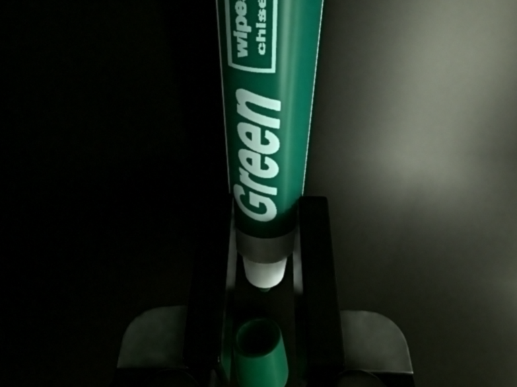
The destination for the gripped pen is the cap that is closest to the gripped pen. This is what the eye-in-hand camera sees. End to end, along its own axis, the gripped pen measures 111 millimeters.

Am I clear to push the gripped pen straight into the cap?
Not yet. Tilt the gripped pen's back end 8 degrees to the left and 8 degrees away from the viewer, pivoting on its leading end. Shift the gripped pen 5.9 mm to the left. Then guide it straight in.

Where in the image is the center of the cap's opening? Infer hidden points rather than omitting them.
[256, 336]

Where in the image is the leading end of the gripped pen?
[264, 288]

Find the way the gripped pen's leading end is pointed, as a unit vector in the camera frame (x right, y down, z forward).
[0.00, 0.77, 0.64]

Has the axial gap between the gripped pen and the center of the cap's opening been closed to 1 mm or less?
no

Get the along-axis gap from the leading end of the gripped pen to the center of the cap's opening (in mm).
20.3 mm

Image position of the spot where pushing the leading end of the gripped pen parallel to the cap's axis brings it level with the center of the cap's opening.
[273, 330]
